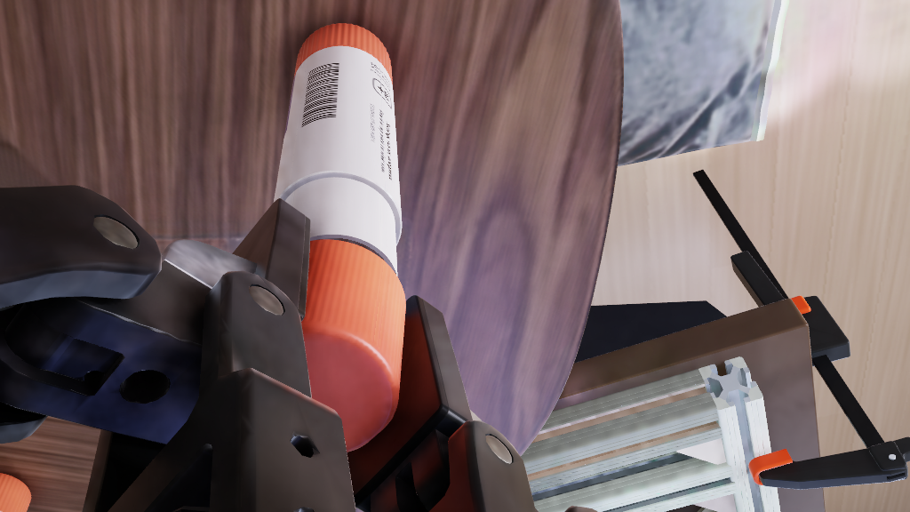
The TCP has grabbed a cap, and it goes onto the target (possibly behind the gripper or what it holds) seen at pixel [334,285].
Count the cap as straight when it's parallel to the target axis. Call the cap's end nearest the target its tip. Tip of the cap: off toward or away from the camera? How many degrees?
Away, 6°
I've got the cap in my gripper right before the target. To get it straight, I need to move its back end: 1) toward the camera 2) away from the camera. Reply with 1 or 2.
2
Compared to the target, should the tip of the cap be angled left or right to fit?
Left.
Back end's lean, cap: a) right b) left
b
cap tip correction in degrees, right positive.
-5
